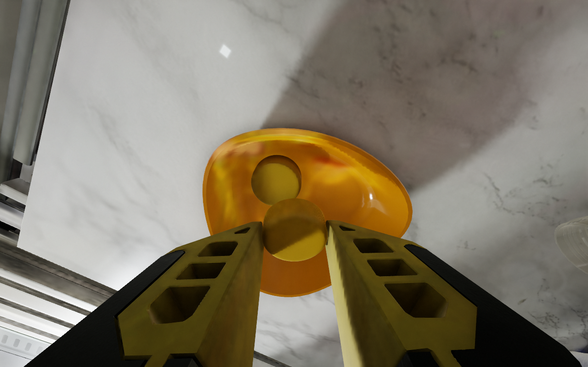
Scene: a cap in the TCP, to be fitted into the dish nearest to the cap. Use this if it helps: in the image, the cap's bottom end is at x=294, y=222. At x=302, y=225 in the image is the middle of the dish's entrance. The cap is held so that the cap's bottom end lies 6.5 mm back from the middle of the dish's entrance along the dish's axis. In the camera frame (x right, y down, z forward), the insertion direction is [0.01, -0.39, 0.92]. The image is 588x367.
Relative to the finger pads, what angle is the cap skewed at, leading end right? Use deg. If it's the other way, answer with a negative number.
0
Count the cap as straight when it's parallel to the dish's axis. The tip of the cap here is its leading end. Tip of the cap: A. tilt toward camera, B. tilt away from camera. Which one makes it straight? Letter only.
B
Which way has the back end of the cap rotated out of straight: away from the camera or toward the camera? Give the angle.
Away from the camera, 8°
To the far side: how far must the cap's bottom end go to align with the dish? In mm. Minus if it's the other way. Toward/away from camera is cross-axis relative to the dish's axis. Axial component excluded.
6
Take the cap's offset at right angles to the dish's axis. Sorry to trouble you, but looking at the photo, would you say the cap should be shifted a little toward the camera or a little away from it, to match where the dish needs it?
away
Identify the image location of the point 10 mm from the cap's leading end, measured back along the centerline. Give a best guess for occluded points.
x=294, y=238
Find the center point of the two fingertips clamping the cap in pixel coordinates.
x=294, y=225
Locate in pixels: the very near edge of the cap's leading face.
x=293, y=197
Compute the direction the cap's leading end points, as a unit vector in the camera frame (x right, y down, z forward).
[-0.02, -0.51, 0.86]
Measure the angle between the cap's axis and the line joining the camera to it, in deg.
42°
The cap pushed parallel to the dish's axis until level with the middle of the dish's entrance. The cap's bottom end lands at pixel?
x=294, y=215
